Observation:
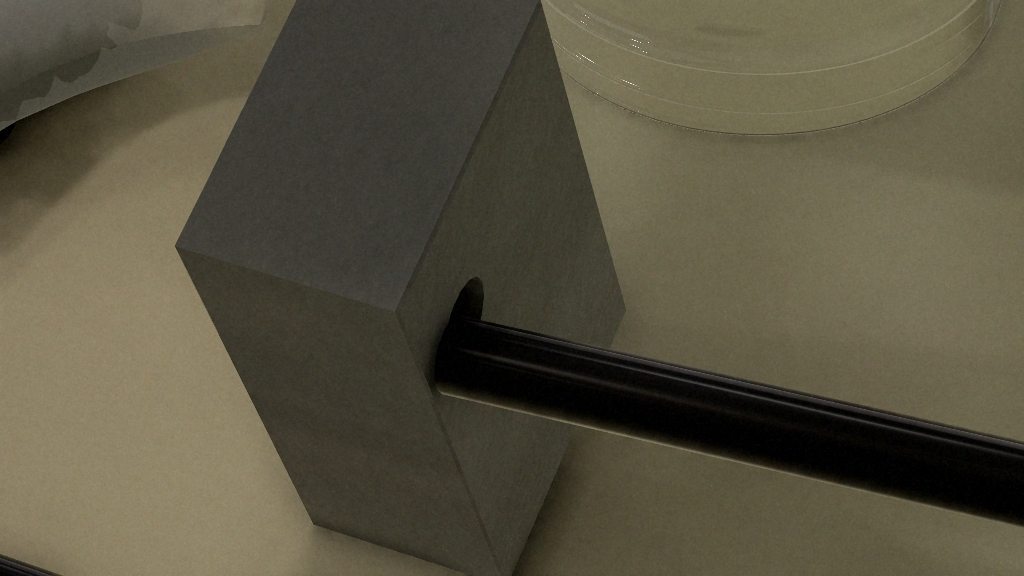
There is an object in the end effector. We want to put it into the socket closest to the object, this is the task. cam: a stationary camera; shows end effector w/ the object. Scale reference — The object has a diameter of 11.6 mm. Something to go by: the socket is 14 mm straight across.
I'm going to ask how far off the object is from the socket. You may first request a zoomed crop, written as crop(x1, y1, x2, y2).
crop(320, 120, 740, 540)
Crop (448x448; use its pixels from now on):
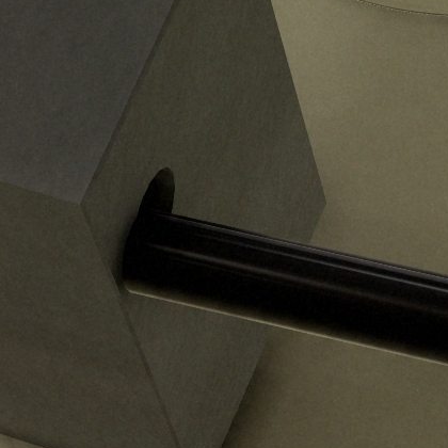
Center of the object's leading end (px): (139, 250)
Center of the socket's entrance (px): (153, 216)
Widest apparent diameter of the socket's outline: 101 px
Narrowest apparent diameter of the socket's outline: 32 px
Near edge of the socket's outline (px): (137, 211)
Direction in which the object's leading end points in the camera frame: [-0.92, -0.20, 0.34]
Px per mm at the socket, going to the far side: 2.3
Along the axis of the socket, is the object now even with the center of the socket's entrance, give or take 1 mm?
Yes
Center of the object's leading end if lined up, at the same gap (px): (159, 218)
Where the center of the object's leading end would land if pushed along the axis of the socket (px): (133, 248)
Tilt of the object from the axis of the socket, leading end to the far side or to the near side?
Far side
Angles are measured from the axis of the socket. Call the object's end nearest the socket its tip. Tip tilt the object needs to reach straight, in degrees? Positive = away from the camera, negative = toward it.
-2.1°
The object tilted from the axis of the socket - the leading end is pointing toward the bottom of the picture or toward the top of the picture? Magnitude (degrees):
Down, 3.7°
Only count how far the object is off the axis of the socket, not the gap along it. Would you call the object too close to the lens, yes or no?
Yes
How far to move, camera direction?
4 mm away from the camera.
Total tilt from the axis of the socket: 4.3°
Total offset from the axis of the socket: 6 mm
